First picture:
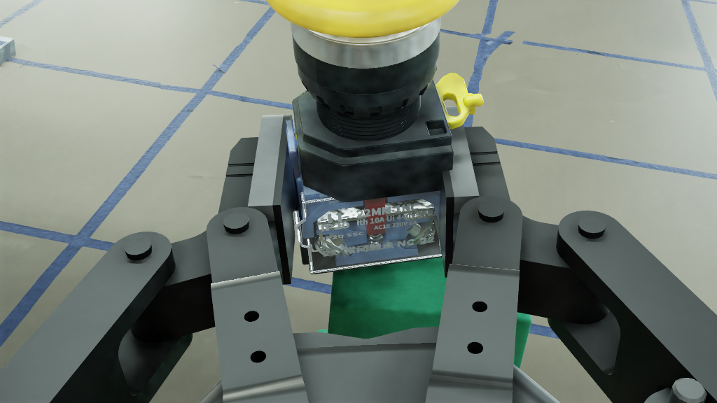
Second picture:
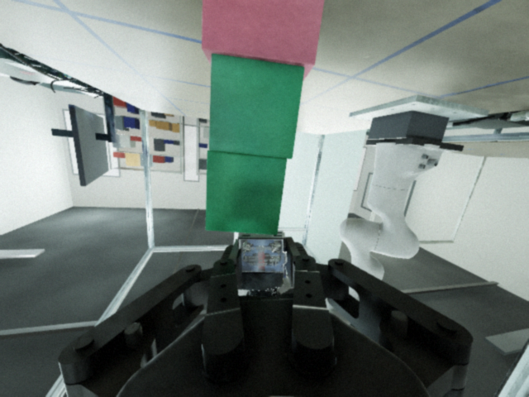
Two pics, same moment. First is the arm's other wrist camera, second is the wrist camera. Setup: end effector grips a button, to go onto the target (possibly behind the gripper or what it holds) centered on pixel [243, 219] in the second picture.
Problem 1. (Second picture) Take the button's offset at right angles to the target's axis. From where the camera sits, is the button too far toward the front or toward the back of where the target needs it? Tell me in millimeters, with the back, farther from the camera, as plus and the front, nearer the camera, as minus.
-4 mm
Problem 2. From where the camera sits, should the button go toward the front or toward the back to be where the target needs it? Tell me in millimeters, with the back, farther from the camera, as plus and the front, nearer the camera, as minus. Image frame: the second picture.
+4 mm
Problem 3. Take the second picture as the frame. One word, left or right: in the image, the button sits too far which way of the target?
right
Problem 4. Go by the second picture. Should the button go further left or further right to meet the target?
left
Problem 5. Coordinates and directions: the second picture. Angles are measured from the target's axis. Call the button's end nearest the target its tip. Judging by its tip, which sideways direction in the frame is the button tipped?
Left
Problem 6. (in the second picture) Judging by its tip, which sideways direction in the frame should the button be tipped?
Right
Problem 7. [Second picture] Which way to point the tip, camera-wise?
Toward the camera.
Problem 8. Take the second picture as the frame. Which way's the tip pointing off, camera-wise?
Away from the camera.
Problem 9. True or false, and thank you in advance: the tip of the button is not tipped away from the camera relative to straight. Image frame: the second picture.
False
